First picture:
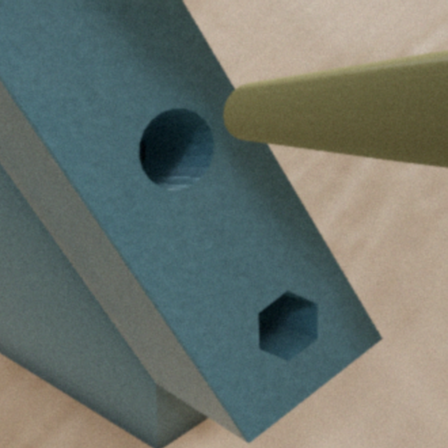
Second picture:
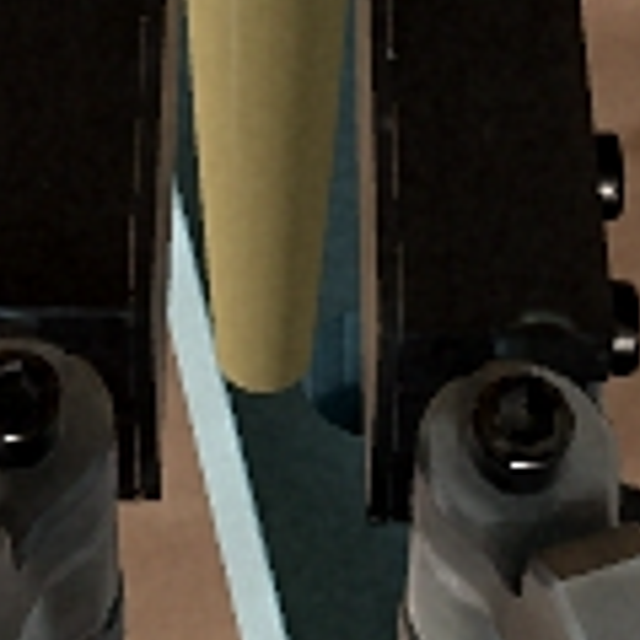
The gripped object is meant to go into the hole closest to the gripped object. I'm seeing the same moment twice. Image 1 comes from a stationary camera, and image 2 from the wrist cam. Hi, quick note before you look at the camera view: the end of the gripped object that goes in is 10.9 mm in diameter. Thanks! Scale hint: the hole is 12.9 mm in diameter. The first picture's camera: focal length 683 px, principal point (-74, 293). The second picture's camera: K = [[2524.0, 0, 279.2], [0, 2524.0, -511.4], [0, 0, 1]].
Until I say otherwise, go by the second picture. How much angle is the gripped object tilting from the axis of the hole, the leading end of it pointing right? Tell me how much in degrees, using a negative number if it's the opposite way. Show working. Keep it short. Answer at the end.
Leading end at (263, 350)
30 mm back along its center line: (266, 121)
If it were straight, that would be at (260, 141)
The difference has a component of 5.4 px right
At about 12.28 px/mm, that's 5.4 / 12.28 = 0.4 mm
Its back end leans asin(0.4 / 30) = 1° that way, so its leading end points left
So: -1

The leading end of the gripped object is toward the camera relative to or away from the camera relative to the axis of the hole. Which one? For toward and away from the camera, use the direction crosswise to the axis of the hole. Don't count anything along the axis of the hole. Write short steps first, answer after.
The second picture: leading end at (263, 350), hole at (372, 371)
The first picture: leading end at (249, 111), hole at (176, 149)
Let g be the gap along the axis, d the offset away from the second picture's camera, and s the offset to the right in the second picture
s ≈ -9.7 mm
In the second picture it looks 1.3 mm out along the axis: 0.53 g + 0.85 d + 0.03 s = 1.3
In the first picture it looks -5.1 mm across the axis (down is positive): 0.94 d + 0.34 s = -5.1
Solving: g = 6.1 mm, d = -1.9 mm
So: toward

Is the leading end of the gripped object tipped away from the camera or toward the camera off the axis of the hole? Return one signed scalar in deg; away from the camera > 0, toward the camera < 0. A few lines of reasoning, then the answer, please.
If it were straight, the gripped object would be seen about 32° from end-on
It's seen about 36° from end-on
Its back end leans 36 - 32 = 4° away from the camera, so its leading end points toward the camera
So: -4
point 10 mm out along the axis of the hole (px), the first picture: (210, 147)
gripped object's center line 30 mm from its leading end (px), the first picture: (411, 109)
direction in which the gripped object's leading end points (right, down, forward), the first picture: [-0.16, -0.25, 0.96]
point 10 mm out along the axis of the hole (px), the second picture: (374, 307)
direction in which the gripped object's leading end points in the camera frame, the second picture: [-0.01, 0.82, 0.57]
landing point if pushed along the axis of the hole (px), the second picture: (264, 388)
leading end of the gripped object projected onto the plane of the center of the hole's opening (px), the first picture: (226, 114)

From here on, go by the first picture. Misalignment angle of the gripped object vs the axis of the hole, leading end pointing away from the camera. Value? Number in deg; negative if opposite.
0

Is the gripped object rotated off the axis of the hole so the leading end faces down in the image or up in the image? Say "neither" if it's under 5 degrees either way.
neither

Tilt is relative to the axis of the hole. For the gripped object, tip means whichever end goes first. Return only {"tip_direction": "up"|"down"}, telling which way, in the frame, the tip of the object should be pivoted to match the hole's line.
{"tip_direction": "down"}
